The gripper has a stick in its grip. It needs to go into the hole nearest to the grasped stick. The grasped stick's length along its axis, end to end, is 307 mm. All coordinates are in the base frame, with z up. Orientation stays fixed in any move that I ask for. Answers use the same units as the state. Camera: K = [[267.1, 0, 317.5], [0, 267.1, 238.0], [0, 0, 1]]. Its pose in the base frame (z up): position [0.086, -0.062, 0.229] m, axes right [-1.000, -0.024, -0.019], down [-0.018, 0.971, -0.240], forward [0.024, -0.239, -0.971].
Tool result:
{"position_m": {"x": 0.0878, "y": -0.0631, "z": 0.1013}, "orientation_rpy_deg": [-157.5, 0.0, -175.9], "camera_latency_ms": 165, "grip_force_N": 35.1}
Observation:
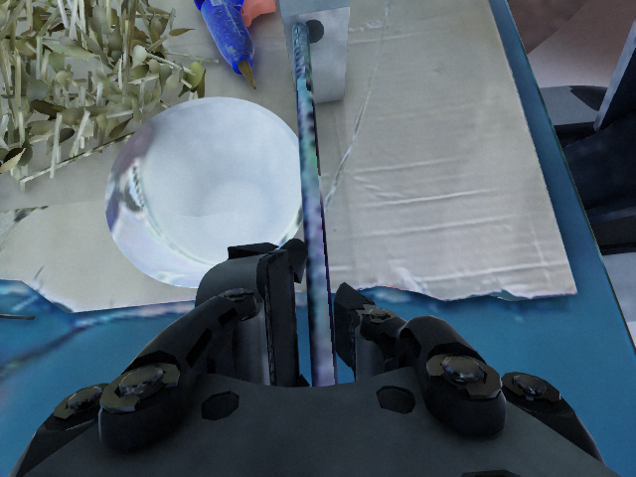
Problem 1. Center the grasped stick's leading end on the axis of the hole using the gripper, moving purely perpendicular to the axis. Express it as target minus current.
{"x": -0.0074, "y": -0.0012, "z": -0.0024}
